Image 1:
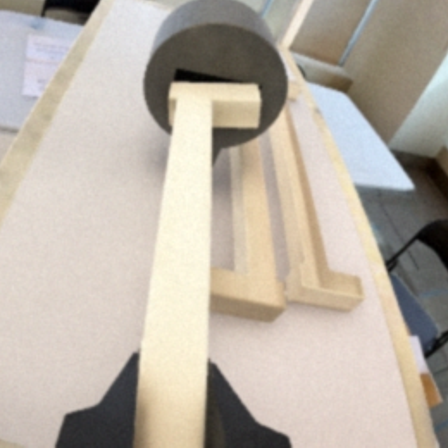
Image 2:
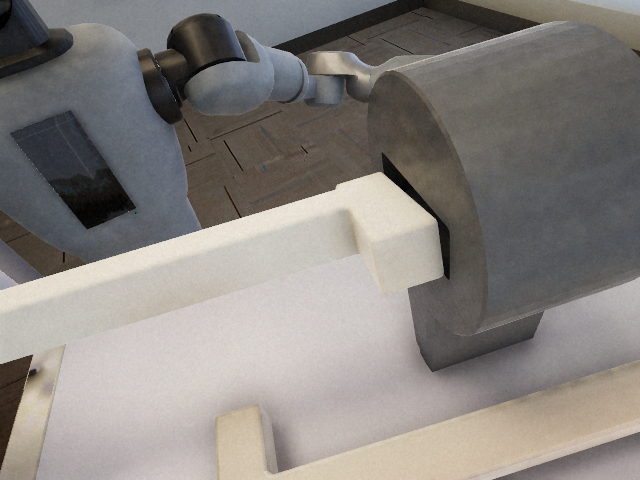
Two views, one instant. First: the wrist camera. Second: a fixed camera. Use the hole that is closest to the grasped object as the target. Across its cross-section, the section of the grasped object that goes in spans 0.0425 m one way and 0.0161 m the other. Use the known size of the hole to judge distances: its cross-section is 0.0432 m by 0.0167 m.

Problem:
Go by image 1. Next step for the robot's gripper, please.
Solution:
Twist the grasped object 12 degrees clockwise, as seen from its back end. Shift the grasped object 0.9 mm to the right and 2.3 mm nearer to the camera. Then push it straight in.

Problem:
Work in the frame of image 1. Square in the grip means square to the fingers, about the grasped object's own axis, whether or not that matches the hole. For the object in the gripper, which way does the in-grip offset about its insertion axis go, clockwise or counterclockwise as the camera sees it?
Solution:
counterclockwise

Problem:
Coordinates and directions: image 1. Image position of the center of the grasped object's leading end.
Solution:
(214, 96)

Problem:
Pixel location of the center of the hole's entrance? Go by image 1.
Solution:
(215, 91)

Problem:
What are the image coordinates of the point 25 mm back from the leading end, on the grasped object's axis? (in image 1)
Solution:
(214, 124)

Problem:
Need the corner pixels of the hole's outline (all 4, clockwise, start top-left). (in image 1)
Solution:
(176, 68), (262, 86), (252, 113), (169, 97)

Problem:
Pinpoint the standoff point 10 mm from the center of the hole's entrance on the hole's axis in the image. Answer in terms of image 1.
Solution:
(216, 102)

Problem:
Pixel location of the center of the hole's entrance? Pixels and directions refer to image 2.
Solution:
(411, 208)

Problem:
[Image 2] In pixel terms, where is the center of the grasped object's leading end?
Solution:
(409, 216)

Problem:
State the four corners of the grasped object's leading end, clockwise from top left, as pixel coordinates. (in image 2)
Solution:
(381, 170), (439, 219), (446, 277), (389, 214)

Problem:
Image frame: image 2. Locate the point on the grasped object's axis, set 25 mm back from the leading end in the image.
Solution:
(324, 242)

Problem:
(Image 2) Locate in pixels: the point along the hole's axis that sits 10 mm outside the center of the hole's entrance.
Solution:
(377, 219)

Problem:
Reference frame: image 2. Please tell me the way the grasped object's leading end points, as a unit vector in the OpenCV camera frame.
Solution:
[0.96, -0.29, 0.03]

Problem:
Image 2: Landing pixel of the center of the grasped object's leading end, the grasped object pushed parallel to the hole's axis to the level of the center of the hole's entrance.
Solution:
(411, 215)

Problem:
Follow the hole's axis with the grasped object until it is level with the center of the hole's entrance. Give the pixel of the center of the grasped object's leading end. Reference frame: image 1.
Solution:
(214, 95)

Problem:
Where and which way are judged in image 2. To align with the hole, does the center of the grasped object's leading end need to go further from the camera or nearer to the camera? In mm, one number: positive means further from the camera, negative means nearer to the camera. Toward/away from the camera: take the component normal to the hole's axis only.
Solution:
-1.8

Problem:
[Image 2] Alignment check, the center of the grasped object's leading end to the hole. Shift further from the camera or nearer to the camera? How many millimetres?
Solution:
1.8 mm nearer
